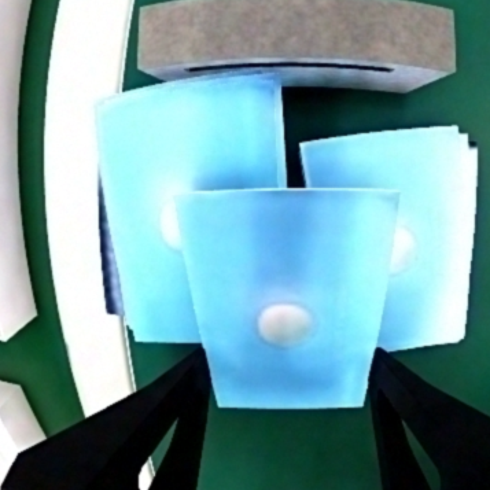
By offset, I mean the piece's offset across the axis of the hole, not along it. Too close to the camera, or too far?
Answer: Too close.
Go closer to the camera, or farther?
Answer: Farther.
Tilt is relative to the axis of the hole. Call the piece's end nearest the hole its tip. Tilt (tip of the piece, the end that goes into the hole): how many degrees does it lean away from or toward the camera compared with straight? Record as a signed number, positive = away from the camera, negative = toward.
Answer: -10.8°
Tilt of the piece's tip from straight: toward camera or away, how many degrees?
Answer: Toward, 10.8°
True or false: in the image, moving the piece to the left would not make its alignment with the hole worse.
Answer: False
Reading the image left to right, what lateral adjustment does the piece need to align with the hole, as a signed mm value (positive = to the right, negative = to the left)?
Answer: +0.7 mm
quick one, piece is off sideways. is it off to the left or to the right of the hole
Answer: to the left
